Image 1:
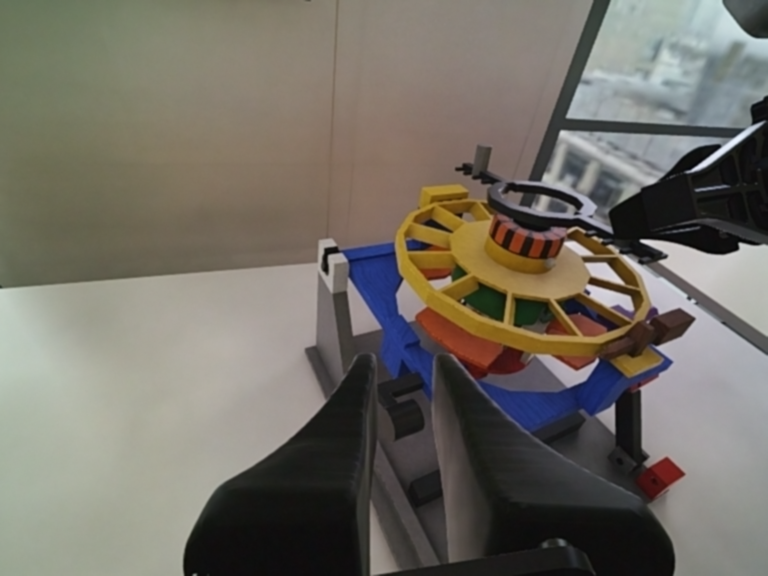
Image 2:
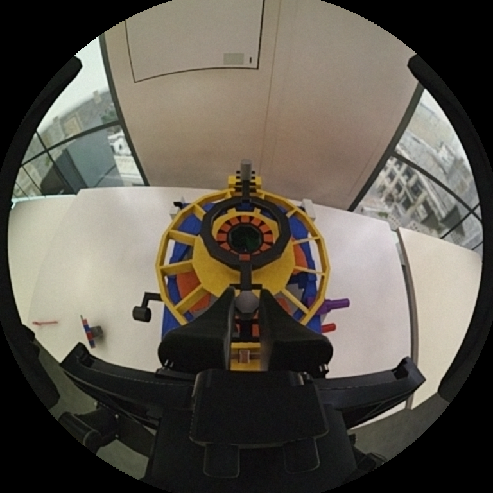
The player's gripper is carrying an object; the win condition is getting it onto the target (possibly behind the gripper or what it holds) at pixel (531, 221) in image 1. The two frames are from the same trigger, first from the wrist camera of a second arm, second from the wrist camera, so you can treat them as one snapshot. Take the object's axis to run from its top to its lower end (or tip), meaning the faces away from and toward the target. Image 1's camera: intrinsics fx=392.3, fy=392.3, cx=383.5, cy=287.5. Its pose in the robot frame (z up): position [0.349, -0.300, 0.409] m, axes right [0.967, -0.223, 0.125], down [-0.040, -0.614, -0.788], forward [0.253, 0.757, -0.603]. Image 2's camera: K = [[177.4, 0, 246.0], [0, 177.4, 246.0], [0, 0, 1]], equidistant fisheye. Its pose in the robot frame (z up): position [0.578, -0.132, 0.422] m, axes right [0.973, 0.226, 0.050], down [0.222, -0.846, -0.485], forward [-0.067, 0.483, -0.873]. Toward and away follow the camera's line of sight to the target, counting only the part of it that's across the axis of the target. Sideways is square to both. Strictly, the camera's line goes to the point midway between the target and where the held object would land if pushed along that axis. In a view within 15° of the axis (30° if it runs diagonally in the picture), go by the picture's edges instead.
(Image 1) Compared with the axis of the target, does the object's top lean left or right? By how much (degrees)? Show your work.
Lower end at (537, 206)
30 mm back along its center line: (548, 171)
If it were straight, that would be at (551, 172)
The difference has a component of 3.4 px left
At about 1.3 px/mm, that's 3.4 / 1.3 = 2.6 mm
Its top leans asin(2.6 / 30) = 5° that way, so its lower end points right
Final answer: 5° left

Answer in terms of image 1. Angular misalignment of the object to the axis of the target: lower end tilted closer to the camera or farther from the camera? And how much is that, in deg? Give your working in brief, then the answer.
If it were straight, the object would be seen about 69° from end-on
It's seen about 72° from end-on
Its top leans 72 - 69 = 3° farther from the camera, so its lower end points closer to the camera
Final answer: 3° closer
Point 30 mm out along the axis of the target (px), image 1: (544, 189)
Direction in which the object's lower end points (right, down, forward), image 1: [-0.07, 0.84, 0.54]
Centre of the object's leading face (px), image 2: (245, 229)
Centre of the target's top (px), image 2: (245, 237)
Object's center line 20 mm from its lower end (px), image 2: (246, 215)
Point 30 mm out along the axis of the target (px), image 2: (246, 220)
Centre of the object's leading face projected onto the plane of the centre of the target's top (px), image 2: (244, 237)
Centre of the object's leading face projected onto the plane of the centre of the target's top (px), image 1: (531, 222)
